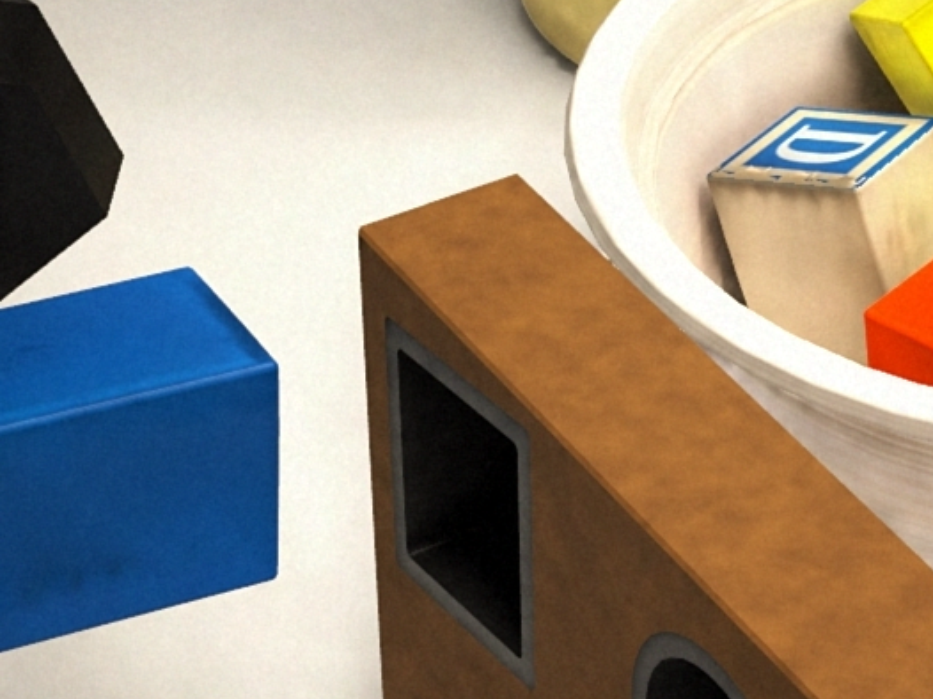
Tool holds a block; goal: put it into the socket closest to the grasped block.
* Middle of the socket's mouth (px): [459, 502]
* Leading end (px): [239, 420]
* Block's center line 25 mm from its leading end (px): [45, 468]
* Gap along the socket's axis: 25 mm
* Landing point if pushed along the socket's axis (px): [420, 355]
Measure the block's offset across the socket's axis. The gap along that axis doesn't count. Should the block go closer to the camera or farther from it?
Farther
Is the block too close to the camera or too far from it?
Too close
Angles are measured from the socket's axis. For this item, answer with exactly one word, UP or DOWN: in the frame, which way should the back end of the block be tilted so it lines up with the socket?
DOWN
